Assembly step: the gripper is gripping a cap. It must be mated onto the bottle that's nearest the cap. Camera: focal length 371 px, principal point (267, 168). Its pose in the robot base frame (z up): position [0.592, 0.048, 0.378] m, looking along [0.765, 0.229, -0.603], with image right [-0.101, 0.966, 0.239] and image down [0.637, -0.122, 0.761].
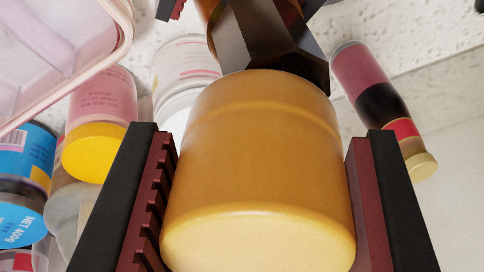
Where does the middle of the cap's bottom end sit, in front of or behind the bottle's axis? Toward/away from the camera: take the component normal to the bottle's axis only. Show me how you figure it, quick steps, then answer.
Leading end at (263, 128), bottle at (281, 95)
Gap along the axis ≈ 14.8 mm
Pushed straight on, it lands at (249, 87)
Its miss has a component of 19.3 px toward the viewer
Scale that way ≈ 2.98 px/mm
Offset = 19.3 / 2.98 = 6.5 mm
Answer: in front

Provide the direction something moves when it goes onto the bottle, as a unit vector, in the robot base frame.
[0.00, 0.00, -1.00]

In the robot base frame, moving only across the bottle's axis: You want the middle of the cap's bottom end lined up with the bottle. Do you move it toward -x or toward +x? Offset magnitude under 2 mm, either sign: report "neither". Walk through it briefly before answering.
Move to the right ≈ 7.0 mm, along [-0.37, 0.93, 0.00]
Move away from the viewer ≈ 6.5 mm, along [0.93, 0.37, 0.00]
x: 7.0 × -0.37 + 6.5 × 0.93 = 3.5 mm
Answer: +x

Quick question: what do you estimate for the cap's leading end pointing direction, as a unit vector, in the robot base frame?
[-0.03, 0.26, -0.96]
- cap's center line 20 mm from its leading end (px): (259, 203)
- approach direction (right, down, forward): [-0.24, -0.76, 0.60]
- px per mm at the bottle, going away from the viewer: 2.8
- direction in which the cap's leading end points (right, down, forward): [0.02, -0.78, 0.62]
